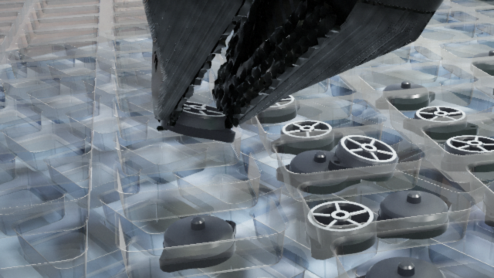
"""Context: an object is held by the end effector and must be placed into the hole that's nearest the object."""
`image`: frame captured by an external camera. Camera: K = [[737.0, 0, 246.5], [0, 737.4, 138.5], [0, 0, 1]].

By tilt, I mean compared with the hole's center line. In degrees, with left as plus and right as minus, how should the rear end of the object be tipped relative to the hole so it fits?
+15°
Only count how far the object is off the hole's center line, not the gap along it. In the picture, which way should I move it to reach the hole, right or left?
left
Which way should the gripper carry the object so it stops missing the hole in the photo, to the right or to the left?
It should carry it to the left.
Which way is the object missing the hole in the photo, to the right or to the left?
It's missing it to the right.
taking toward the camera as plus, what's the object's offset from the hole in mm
+4.2 mm
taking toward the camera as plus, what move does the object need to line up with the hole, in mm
-4.2 mm
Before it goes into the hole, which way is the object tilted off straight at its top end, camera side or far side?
Far side
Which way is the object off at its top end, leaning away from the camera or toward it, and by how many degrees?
Away from the camera, 7°
